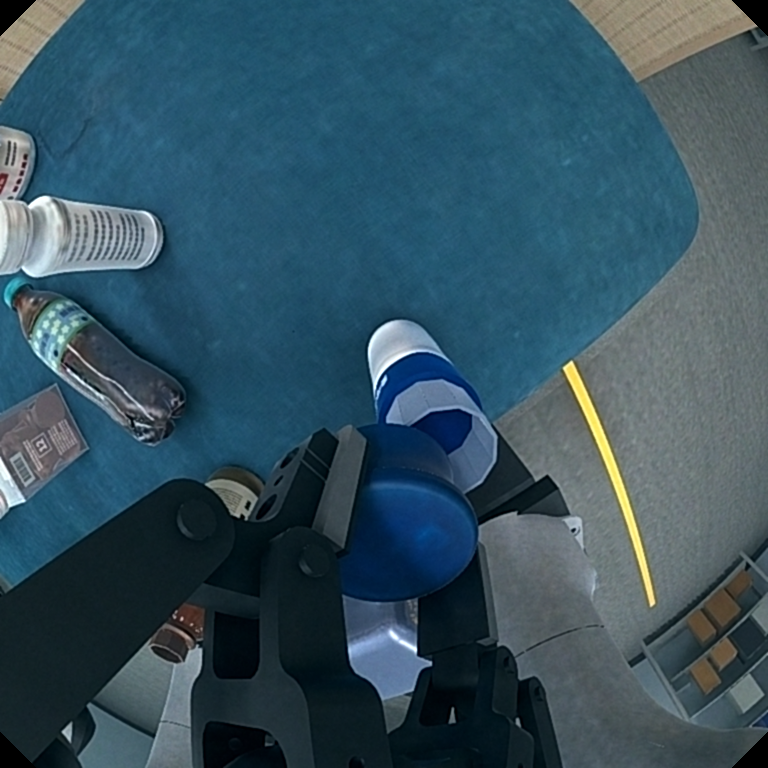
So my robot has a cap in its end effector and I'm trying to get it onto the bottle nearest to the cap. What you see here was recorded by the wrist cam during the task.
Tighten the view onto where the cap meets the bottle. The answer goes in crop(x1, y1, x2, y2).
crop(200, 320, 570, 690)
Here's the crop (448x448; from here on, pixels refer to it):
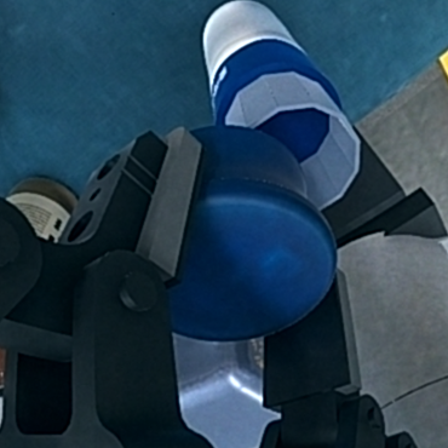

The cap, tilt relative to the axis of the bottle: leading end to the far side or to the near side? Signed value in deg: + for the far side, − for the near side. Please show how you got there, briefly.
Leading end at (222, 199)
30 mm back along its center line: (230, 275)
If it were straight, that would be at (230, 274)
The difference has a component of 1.5 px to the far side
At about 3.2 px/mm, that's 1.5 / 3.2 = 0.5 mm
Its back end leans asin(0.5 / 30) = 1° that way, so its leading end points to the near side
Final answer: -1

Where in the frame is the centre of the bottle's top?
(297, 164)

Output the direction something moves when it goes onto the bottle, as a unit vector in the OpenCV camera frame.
[-0.06, -0.31, 0.95]

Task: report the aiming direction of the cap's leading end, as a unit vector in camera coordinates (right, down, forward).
[-0.05, -0.33, 0.94]

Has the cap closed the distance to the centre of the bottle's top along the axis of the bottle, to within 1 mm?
no

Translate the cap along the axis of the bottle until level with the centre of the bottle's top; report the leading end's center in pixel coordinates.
(221, 183)
